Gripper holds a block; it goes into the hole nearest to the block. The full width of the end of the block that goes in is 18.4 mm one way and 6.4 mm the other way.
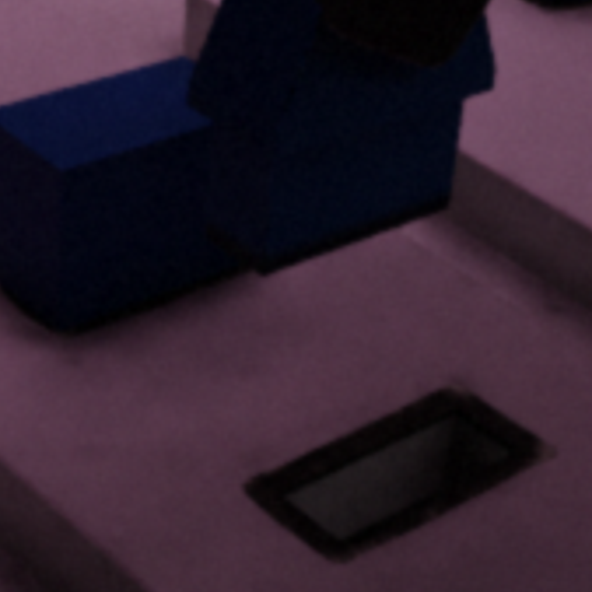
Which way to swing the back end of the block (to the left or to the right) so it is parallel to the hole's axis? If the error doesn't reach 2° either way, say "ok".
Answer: ok
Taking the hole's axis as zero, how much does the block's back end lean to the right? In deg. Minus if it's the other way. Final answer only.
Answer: 1
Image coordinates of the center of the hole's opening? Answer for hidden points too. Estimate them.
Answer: [401, 470]
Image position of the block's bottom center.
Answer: [331, 222]
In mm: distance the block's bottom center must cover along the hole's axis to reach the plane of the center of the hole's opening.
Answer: 22.1 mm
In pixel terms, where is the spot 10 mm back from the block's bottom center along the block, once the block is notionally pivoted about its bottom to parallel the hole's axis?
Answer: [342, 102]
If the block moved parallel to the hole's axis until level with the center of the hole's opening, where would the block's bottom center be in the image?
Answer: [309, 460]
